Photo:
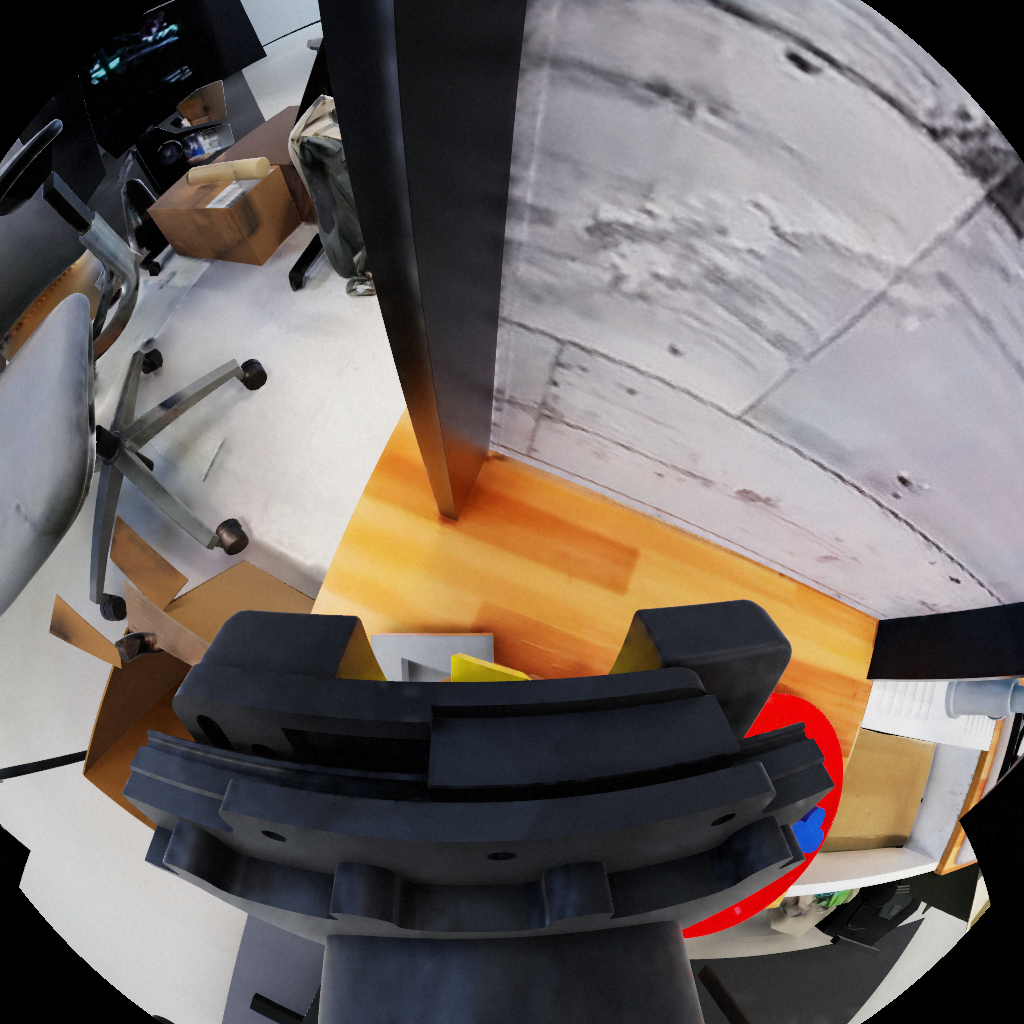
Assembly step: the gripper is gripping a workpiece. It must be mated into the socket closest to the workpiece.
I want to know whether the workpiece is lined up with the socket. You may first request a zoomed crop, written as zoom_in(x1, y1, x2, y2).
zoom_in(330, 550, 590, 810)
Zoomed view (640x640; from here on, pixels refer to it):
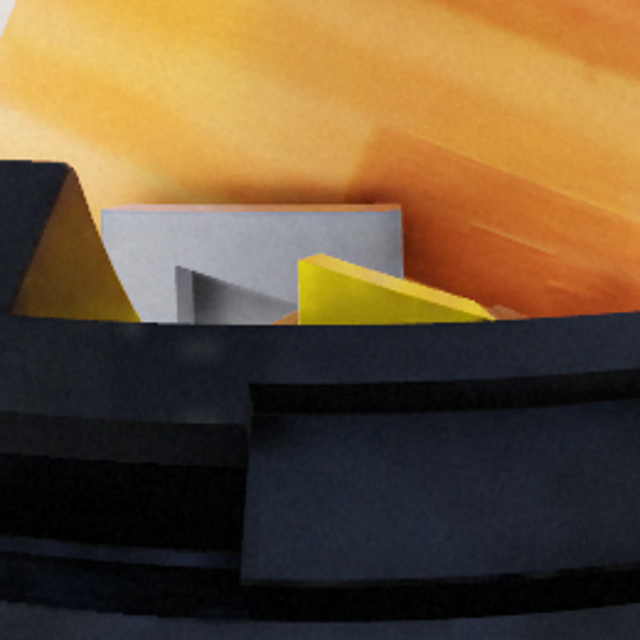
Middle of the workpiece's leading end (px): [401, 388]
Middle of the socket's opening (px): [256, 391]
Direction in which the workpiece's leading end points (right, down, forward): [-0.05, 0.30, 0.95]
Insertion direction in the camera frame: [-0.06, 0.23, 0.97]
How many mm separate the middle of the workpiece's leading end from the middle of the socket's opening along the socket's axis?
Can't tell exactly from nearly end-on: about 19 to 42 mm. A side view would help.
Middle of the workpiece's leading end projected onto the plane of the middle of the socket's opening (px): [398, 356]
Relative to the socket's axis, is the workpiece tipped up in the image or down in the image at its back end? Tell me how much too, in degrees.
Up, 5°
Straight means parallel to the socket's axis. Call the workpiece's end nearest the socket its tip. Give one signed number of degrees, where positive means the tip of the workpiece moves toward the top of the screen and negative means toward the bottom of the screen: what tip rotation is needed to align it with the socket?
5
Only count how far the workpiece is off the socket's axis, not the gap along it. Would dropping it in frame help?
Yes
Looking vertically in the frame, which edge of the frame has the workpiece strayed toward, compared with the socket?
The top edge
